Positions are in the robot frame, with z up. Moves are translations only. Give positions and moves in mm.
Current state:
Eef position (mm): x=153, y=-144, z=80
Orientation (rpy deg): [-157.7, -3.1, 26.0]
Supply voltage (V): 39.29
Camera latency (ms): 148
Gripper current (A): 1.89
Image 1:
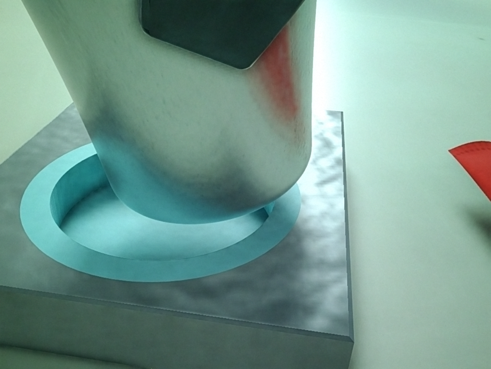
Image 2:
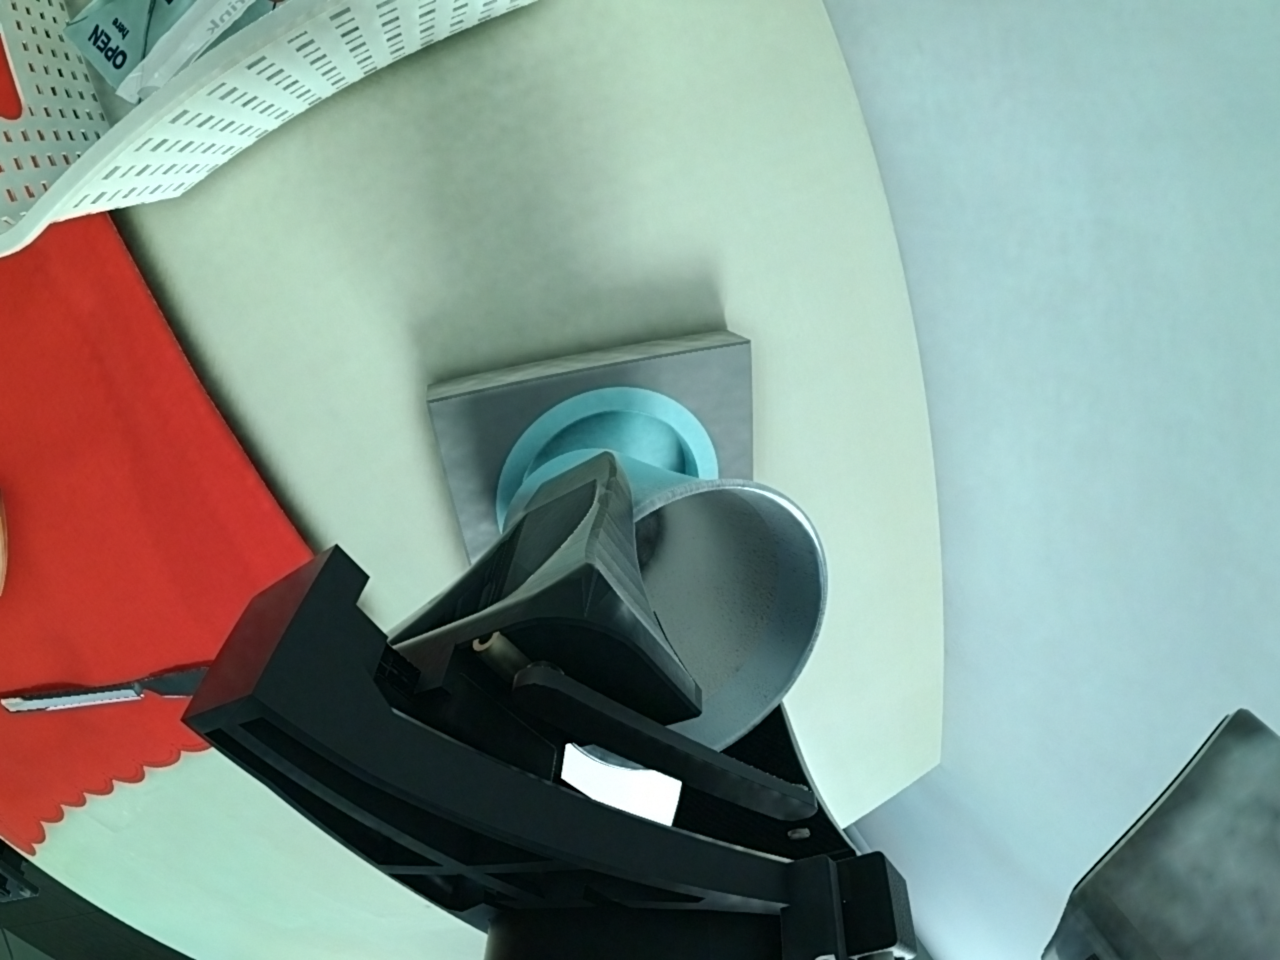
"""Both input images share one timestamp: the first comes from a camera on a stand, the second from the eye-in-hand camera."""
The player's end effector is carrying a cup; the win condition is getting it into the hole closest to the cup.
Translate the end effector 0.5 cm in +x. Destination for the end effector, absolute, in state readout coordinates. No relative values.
x=158, y=-144, z=80
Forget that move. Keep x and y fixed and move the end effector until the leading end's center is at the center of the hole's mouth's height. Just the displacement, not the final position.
x=0, y=0, z=-7
